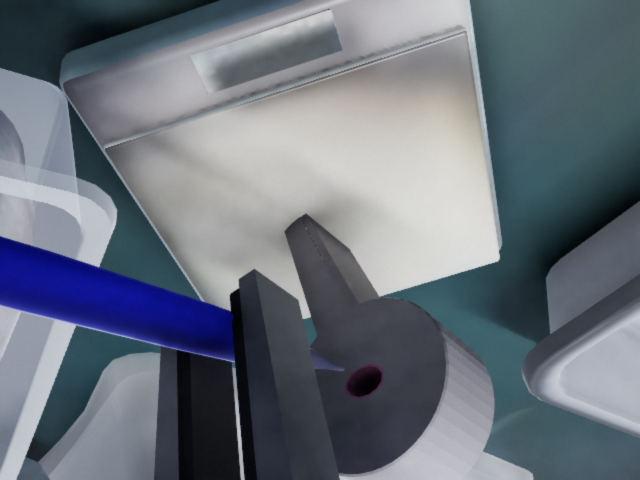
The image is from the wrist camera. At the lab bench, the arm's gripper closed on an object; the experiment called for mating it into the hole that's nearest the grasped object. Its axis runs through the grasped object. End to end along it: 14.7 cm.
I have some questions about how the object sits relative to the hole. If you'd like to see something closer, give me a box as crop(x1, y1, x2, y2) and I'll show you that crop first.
crop(290, 300, 450, 460)
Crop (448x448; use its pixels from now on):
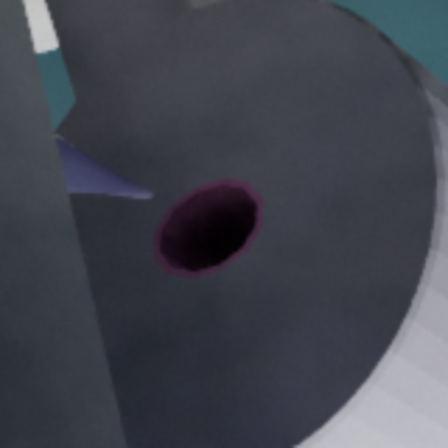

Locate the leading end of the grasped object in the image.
(150, 195)

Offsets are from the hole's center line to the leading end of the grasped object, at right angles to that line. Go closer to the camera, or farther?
Farther.

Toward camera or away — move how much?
3.1 mm away from the camera.

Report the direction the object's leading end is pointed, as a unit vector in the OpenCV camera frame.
[0.54, 0.28, 0.79]

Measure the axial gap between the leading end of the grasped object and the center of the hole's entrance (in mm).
12.2

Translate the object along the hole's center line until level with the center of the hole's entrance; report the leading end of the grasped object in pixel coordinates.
(229, 245)

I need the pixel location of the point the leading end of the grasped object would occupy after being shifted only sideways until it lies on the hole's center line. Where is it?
(129, 178)

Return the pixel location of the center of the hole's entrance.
(207, 228)

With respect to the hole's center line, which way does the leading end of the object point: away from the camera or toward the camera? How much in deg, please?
11° away
